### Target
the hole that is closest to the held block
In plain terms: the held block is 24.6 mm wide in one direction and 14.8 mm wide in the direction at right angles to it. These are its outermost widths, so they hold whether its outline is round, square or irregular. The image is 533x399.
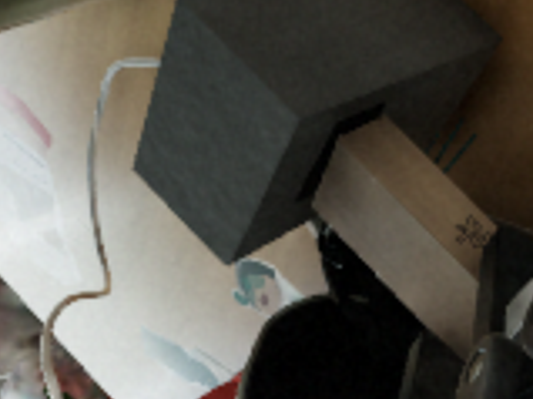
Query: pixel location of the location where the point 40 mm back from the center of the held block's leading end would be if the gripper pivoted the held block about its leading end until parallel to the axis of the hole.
(470, 285)
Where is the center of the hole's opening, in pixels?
(339, 153)
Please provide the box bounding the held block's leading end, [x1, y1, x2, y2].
[309, 113, 385, 206]
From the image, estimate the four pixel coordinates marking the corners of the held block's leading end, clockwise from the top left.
(337, 136), (385, 113), (354, 181), (309, 206)
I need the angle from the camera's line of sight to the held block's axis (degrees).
70 degrees
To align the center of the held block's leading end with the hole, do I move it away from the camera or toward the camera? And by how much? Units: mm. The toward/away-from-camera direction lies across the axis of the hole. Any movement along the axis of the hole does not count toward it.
Can't tell exactly from this view: probably between 4.0 mm toward and 7.0 mm away. A closer look or another angle would help.
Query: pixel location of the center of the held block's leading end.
(346, 161)
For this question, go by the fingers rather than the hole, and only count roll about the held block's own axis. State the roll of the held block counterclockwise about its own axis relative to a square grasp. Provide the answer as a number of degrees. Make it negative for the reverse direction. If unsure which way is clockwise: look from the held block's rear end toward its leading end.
18
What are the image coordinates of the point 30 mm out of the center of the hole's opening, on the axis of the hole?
(431, 246)
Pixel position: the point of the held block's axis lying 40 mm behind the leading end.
(469, 286)
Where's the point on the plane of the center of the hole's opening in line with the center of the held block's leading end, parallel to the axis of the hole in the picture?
(339, 153)
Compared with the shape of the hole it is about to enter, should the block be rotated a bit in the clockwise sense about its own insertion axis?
Yes
